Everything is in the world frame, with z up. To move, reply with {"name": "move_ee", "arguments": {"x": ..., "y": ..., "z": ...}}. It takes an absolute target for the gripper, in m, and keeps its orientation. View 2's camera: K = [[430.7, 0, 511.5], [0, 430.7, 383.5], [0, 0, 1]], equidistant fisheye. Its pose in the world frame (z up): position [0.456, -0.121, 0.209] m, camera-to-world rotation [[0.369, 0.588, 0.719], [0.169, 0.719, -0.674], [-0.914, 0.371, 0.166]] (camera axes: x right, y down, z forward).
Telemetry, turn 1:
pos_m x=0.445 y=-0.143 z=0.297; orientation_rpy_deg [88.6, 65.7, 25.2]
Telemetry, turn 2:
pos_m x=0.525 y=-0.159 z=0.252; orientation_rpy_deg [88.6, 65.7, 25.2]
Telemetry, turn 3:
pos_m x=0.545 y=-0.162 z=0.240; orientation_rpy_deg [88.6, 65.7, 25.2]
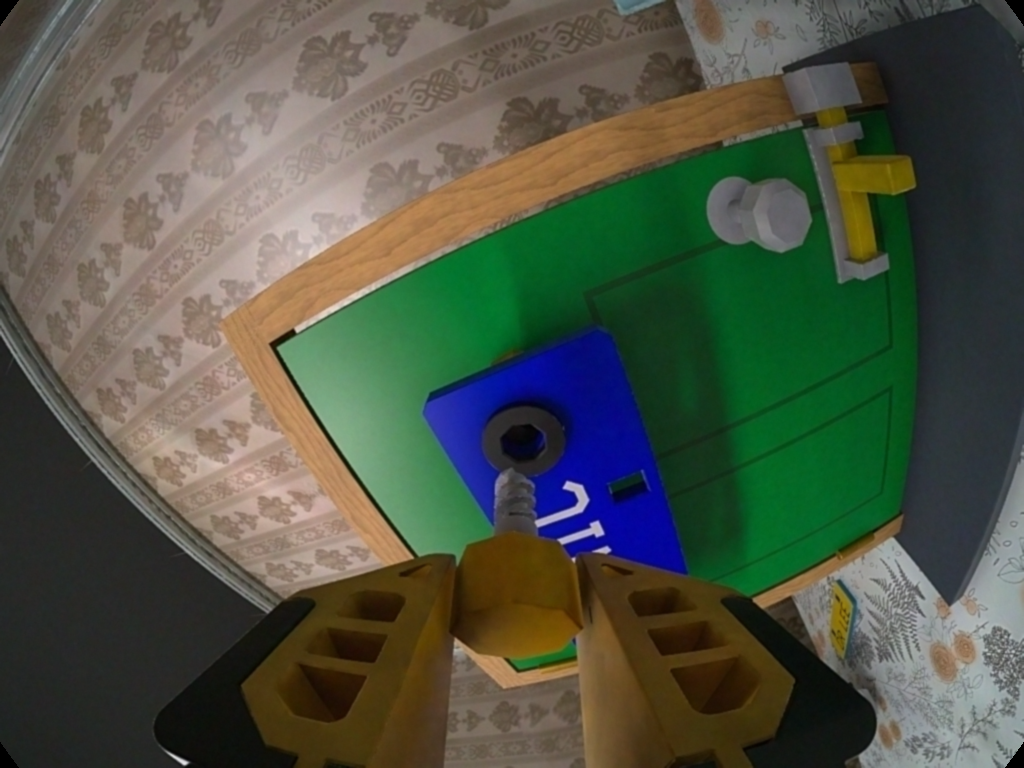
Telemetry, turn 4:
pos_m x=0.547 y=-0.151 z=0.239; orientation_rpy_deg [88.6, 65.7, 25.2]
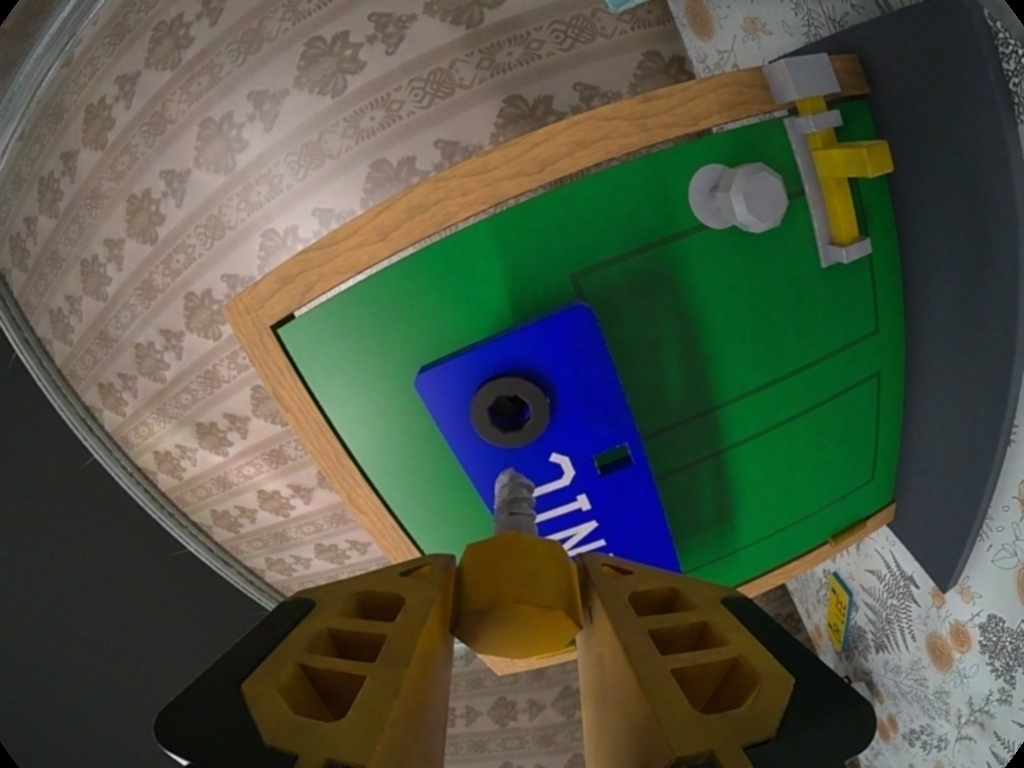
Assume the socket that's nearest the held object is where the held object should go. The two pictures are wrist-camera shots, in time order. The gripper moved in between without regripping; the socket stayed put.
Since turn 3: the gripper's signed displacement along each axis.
x=0.002 y=0.011 z=-0.001
